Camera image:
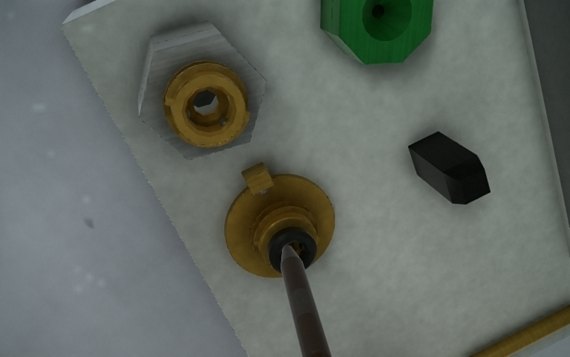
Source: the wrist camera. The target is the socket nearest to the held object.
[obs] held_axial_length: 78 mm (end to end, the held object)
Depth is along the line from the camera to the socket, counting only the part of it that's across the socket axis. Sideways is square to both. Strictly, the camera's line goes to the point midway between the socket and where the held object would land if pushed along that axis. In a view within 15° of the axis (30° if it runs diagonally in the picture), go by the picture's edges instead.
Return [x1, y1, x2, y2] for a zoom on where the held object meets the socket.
[240, 200, 340, 300]
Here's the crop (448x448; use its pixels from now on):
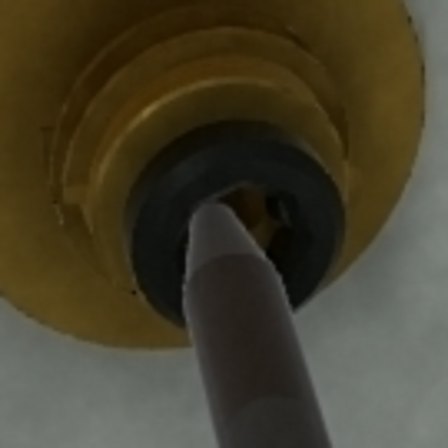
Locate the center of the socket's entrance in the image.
(242,246)
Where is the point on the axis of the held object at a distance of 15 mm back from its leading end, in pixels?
(241,328)
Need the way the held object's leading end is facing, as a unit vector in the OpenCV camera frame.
[-0.14, -0.42, 0.90]
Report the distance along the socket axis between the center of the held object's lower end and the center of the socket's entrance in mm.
2.6 mm
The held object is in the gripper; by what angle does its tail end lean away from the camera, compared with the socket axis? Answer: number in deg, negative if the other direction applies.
0.7
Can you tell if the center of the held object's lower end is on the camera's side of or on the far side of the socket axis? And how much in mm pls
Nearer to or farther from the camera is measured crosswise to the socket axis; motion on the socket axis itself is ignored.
5.2 mm to the camera's side
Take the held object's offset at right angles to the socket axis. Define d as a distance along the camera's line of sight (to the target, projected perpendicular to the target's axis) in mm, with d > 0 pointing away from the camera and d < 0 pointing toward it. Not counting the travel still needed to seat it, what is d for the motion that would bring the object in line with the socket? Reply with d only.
5.2
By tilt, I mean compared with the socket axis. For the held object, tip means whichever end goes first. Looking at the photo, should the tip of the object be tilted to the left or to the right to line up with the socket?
To the left.
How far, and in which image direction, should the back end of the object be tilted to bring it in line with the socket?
6.3° to the right
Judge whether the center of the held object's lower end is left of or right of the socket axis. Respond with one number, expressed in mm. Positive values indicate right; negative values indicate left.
-1.2
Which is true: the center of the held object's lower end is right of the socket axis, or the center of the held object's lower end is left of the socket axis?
left
